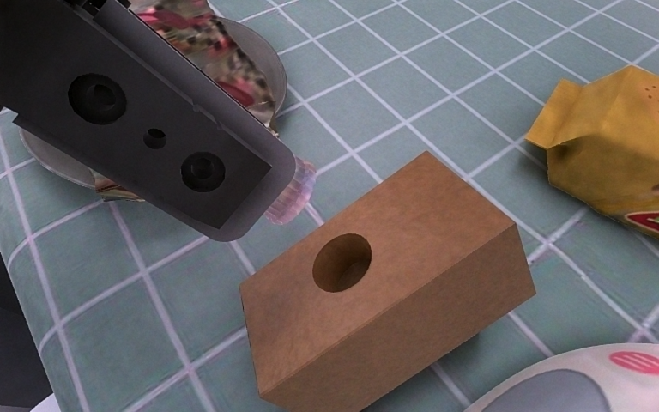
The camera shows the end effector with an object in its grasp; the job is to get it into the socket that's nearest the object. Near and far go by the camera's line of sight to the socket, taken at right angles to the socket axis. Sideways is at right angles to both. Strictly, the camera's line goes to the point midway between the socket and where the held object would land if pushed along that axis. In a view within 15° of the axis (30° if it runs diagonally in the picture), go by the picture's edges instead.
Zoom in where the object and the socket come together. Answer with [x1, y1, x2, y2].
[200, 150, 420, 370]
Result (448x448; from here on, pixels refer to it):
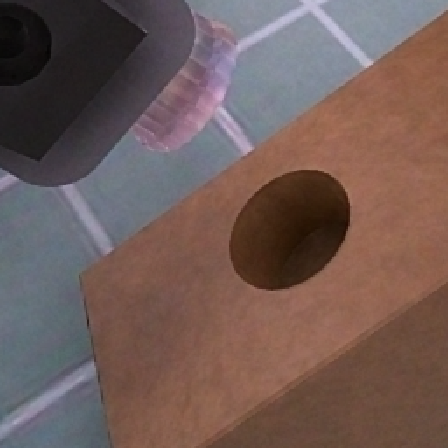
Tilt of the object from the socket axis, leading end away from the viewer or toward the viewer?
Toward
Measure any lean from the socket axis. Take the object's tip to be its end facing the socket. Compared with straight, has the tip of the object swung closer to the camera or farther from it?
closer
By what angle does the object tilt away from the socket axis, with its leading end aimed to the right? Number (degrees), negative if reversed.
+15
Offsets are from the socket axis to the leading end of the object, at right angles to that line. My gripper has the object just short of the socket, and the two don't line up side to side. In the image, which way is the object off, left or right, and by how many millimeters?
Right, 2.8 mm
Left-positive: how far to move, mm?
2.8 mm
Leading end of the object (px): (194, 91)
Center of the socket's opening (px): (287, 226)
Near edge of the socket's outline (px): (324, 267)
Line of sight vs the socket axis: 43 degrees
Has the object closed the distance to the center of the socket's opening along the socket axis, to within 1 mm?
No
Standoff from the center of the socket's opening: 27.1 mm
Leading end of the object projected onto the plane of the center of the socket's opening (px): (302, 213)
